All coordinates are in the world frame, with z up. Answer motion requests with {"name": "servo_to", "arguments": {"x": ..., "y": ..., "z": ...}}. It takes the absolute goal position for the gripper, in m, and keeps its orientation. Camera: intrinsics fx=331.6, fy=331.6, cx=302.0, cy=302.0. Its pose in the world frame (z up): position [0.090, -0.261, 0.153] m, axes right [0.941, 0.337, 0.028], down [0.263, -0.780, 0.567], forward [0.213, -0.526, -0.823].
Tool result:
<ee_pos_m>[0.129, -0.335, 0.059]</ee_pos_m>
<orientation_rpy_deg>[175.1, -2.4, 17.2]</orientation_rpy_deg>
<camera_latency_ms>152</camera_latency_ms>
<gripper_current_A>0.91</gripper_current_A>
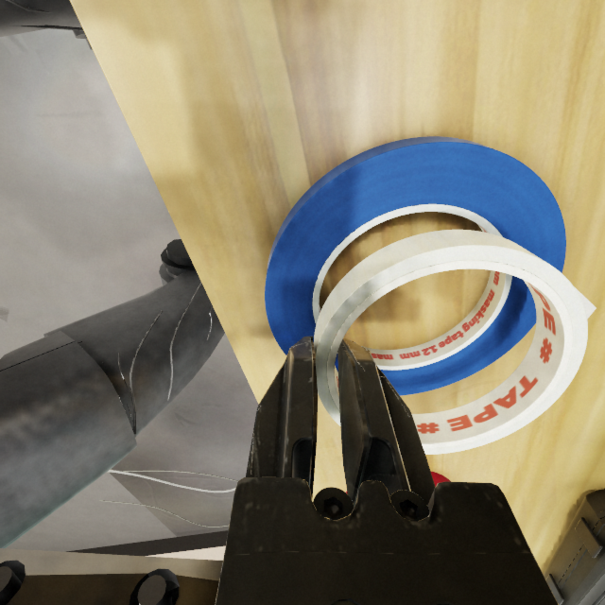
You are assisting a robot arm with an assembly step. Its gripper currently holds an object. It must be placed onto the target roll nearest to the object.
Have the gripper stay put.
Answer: {"name": "servo_to", "arguments": {"x": 0.129, "y": -0.335, "z": 0.059}}

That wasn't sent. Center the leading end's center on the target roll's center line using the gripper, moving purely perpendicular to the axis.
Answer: {"name": "servo_to", "arguments": {"x": 0.121, "y": -0.329, "z": 0.059}}
